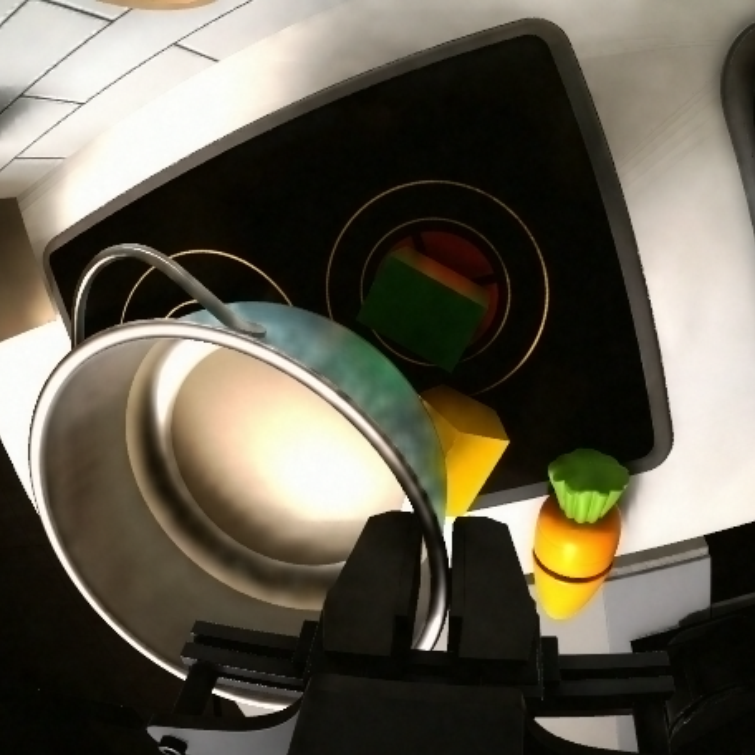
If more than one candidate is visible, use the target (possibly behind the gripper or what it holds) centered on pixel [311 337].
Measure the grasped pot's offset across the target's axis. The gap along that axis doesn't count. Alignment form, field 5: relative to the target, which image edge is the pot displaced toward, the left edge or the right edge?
Right edge
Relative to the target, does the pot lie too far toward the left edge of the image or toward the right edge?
It lies too far toward the right edge.
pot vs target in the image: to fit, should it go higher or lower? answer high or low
high
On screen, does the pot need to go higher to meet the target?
Yes
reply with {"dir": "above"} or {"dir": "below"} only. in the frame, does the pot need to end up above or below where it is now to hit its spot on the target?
{"dir": "above"}
